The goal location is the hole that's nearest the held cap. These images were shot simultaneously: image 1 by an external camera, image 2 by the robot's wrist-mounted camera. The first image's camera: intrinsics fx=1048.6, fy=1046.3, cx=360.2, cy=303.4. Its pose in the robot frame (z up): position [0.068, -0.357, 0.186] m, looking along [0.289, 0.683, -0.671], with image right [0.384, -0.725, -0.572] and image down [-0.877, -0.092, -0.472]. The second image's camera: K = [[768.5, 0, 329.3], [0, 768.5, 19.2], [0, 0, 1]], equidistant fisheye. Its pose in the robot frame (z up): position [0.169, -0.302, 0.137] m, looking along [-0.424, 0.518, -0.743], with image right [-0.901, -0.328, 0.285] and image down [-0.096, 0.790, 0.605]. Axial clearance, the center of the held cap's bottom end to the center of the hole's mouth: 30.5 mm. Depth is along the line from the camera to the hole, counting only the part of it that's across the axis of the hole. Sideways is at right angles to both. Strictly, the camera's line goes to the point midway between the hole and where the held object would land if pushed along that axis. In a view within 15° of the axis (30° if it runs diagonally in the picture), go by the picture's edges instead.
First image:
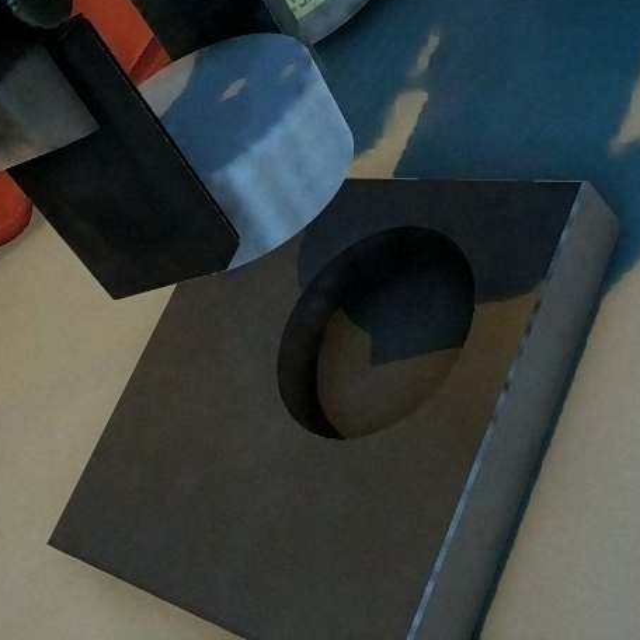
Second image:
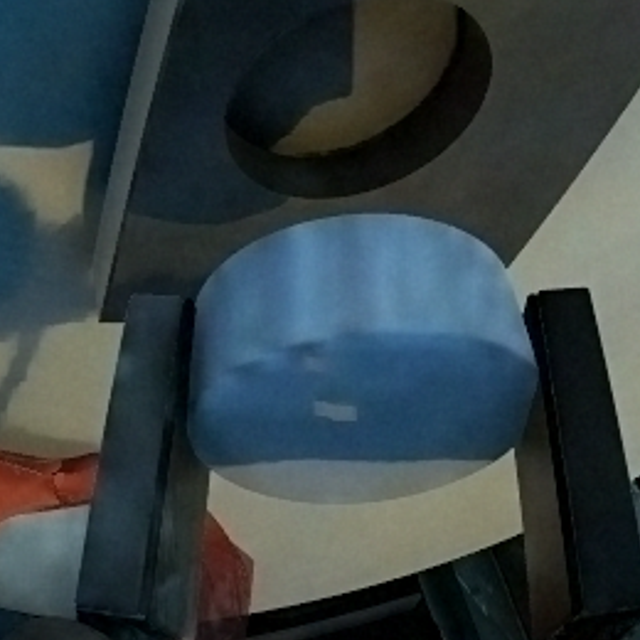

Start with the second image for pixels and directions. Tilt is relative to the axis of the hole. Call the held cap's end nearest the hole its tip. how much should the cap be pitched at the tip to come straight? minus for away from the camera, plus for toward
+12°
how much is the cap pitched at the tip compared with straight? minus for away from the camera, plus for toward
-12°
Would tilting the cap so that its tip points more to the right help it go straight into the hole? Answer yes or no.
no
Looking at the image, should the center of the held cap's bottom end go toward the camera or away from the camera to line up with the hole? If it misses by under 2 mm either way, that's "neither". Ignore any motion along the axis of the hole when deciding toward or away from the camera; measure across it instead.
Toward
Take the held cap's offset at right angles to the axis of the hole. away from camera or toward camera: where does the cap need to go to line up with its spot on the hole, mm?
toward camera, 2.7 mm
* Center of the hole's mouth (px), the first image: [370, 328]
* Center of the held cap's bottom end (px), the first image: [240, 188]
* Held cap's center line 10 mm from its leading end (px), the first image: [209, 140]
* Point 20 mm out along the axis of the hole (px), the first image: [298, 270]
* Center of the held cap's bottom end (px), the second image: [354, 326]
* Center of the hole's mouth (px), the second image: [363, 107]
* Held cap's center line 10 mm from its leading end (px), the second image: [363, 394]
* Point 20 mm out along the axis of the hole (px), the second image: [413, 214]
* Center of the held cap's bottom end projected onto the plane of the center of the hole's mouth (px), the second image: [291, 149]
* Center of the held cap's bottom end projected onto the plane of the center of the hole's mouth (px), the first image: [351, 281]
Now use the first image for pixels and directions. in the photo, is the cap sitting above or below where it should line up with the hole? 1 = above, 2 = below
1
